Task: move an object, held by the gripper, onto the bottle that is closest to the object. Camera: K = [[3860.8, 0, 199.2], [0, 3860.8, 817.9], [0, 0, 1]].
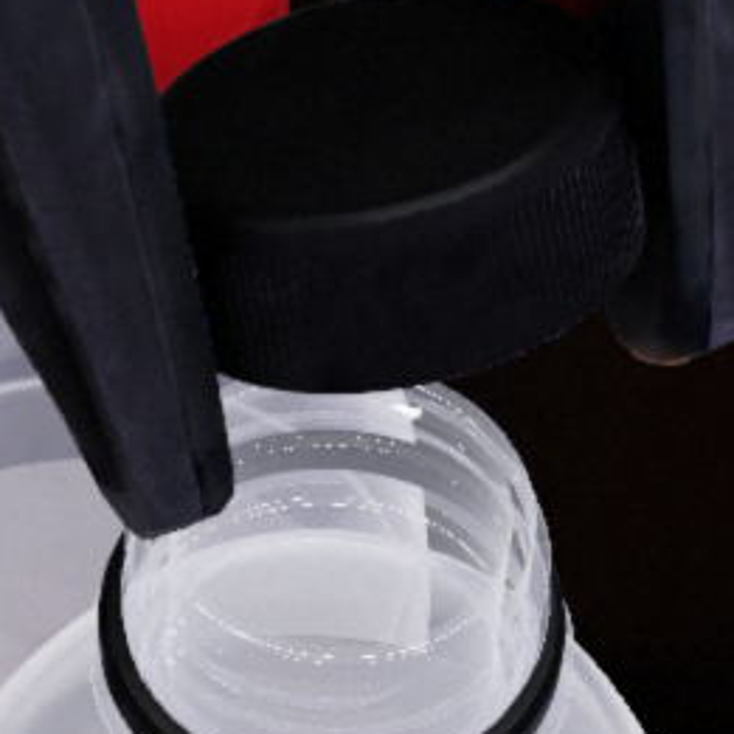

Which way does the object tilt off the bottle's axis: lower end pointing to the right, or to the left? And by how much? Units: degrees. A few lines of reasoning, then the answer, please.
Lower end at (402, 261)
10 mm back along its center line: (373, 118)
If it were straight, that would be at (412, 149)
The difference has a component of 40.8 px to the left
At about 16.74 px/mm, that's 40.8 / 16.74 = 2.4 mm
Its top leans asin(2.4 / 10) = 14° that way, so its lower end points to the right
Final answer: Right, 14°
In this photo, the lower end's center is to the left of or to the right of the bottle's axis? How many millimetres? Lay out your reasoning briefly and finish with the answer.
Lower end at (402, 261), bottle at (341, 506)
Gap along the axis ≈ 13.4 mm
Pushed straight on, it lands at (390, 400)
Its miss has a component of 41.2 px to the right
Scale that way ≈ 15.66 px/mm
Offset = 41.2 / 15.66 = 2.6 mm
Final answer: Right, 2.6 mm
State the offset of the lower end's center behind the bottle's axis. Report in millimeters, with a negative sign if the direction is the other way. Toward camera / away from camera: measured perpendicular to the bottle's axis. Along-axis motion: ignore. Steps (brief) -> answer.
Lower end at (402, 261), bottle at (341, 506)
Gap along the axis ≈ 13.4 mm
Pushed straight on, it lands at (390, 400)
Its miss has a component of 109.8 px away from the viewer
Scale that way ≈ 12.26 px/mm
Offset = 109.8 / 12.26 = 9.0 mm
Final answer: 9.0
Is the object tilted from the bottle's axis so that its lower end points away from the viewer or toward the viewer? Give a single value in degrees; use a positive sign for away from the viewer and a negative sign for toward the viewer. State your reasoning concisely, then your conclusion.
If it were straight, the object would be seen about 42° from end-on
It's seen about 61° from end-on
Its top leans 61 - 42 = 19° away from the viewer, so its lower end points toward the viewer
Final answer: -19
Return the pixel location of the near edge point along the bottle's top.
(328, 666)
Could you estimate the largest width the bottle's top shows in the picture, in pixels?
391 px
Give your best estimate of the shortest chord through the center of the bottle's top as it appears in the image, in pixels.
308 px
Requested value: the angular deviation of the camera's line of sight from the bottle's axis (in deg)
38°
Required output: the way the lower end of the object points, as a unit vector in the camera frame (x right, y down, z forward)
[0.21, 0.78, 0.60]
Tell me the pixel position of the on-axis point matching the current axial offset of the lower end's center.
(350, 370)
